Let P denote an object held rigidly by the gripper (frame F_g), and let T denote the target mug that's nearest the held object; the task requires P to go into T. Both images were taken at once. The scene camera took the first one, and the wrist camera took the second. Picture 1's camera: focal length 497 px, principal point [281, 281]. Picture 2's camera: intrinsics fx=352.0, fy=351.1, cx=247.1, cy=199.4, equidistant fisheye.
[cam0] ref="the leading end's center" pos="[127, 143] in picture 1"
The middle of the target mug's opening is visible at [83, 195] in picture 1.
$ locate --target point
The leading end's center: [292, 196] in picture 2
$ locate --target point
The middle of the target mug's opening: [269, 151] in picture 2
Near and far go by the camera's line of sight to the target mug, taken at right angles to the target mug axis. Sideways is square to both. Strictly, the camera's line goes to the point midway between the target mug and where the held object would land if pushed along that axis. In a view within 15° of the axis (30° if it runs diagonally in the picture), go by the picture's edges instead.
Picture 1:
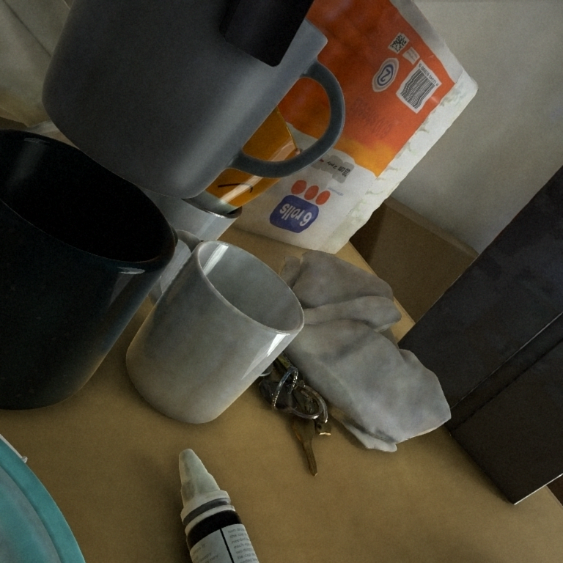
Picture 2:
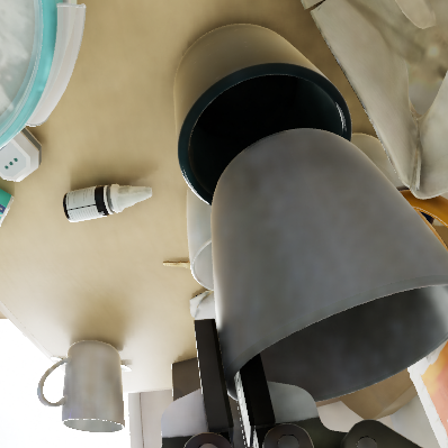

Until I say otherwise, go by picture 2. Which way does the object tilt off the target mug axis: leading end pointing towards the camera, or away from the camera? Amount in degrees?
0 degrees

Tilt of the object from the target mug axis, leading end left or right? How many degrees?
right, 1 degree

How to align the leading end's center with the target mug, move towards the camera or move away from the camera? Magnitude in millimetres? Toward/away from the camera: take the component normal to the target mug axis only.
towards, 7.8 mm

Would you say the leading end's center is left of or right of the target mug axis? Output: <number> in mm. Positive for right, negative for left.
1.0

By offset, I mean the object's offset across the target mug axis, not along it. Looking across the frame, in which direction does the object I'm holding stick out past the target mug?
To the right.

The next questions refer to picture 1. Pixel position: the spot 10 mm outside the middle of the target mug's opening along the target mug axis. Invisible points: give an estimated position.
[93, 177]

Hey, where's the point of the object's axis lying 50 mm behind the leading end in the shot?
[188, 41]

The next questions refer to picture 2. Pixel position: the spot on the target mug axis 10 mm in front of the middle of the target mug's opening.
[274, 162]

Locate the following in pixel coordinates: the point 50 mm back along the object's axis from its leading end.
[327, 281]

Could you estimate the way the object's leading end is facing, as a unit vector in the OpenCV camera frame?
[-0.18, -0.65, 0.74]

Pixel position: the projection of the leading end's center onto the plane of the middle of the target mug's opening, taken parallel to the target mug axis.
[276, 161]

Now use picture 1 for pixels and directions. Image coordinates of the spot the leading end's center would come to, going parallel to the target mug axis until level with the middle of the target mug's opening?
[96, 195]

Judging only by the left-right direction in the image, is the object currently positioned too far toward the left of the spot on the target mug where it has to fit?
No

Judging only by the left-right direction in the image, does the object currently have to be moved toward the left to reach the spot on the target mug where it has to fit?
Yes
